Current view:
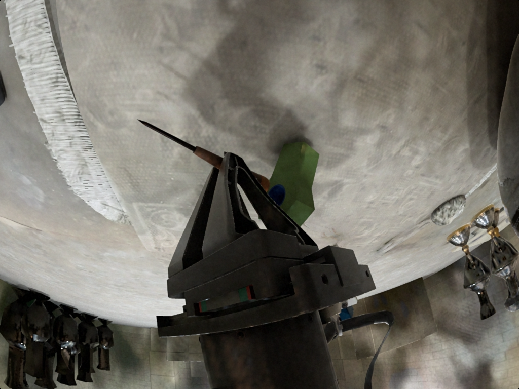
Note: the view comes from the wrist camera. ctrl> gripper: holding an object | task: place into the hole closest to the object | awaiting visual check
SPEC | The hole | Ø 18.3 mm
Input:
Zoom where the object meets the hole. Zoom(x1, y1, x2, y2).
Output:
zoom(230, 140, 330, 240)
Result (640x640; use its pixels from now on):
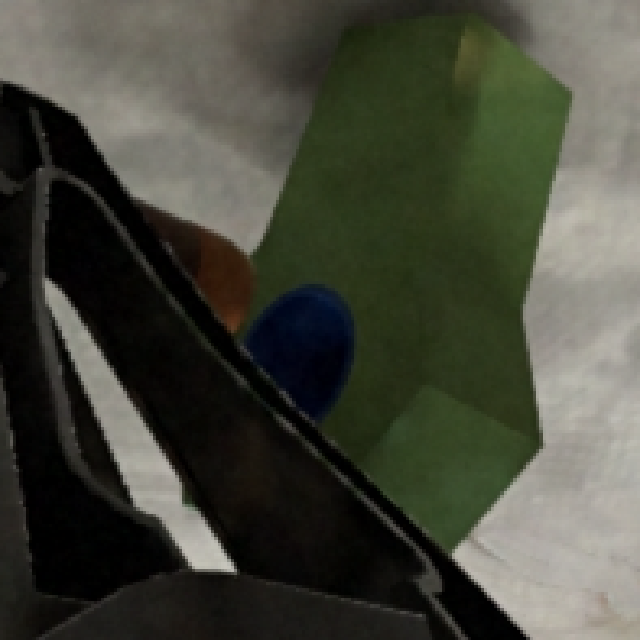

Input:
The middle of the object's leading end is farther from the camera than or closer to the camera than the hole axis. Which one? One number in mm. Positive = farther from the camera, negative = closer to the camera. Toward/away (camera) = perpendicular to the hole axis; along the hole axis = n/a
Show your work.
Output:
Leading end at (225, 303), hole at (289, 365)
Gap along the axis ≈ 9.9 mm
Pushed straight in, it lands at (284, 333)
Its miss has a component of 19.5 px farther from the camera
Scale that way ≈ 5.27 px/mm
Offset = 19.5 / 5.27 = 3.7 mm
Answer: 3.7

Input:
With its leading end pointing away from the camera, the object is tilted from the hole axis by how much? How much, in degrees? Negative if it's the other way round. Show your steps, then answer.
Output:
If it were straight, the object would be seen about 54° from end-on
It's seen about 51° from end-on
Its tail end leans 54 - 51 = 3° closer to the camera, so its leading end points farther from the camera
Answer: 3

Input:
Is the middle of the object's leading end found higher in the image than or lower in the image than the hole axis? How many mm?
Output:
3.2 mm higher
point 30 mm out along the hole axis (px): (95, 270)
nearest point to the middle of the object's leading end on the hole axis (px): (230, 336)
